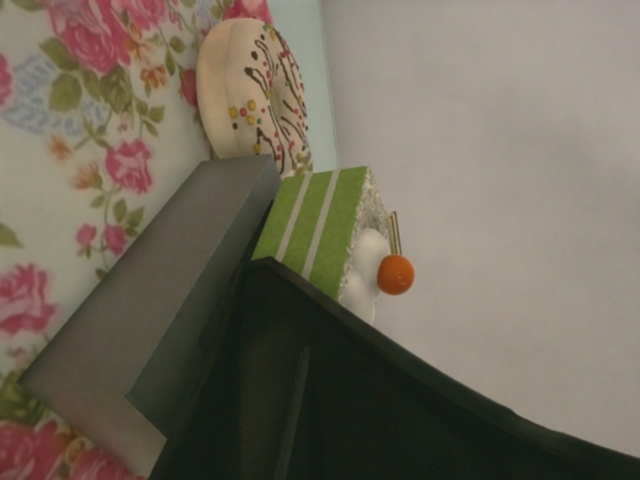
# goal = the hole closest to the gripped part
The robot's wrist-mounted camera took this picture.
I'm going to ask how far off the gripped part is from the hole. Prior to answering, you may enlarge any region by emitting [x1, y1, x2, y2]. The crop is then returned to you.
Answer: [110, 100, 490, 480]
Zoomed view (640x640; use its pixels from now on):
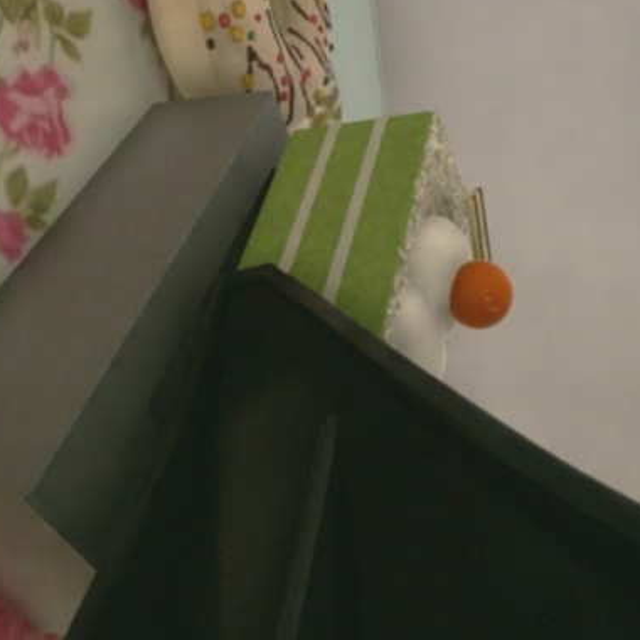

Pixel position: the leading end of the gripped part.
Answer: (277, 289)

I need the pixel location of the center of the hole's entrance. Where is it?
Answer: (248, 319)

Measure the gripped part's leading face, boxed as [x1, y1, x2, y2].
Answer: [180, 128, 340, 471]

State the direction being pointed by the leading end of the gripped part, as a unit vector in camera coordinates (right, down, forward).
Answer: [-0.91, 0.04, 0.41]

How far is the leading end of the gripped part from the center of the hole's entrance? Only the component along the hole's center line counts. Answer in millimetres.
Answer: 8.1 mm

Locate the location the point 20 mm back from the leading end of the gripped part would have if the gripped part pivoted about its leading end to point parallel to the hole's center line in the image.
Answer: (373, 288)

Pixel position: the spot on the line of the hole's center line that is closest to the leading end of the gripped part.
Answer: (283, 320)

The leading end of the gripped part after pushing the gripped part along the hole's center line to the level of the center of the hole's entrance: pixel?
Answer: (240, 289)

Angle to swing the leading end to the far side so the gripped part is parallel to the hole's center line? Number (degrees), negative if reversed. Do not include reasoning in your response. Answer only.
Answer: -5.5

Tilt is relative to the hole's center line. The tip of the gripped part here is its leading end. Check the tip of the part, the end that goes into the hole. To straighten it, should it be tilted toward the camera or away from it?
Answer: Toward the camera

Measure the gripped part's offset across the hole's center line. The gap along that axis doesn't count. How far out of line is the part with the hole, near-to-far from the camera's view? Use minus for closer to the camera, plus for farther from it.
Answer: -3.4 mm

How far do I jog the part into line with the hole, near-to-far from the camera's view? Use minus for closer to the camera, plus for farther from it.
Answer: +3.4 mm

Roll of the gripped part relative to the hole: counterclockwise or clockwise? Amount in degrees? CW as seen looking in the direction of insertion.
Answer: 10.3 degrees counterclockwise

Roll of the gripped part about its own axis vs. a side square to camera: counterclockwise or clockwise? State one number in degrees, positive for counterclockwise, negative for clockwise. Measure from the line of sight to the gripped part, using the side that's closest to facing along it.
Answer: -34.6
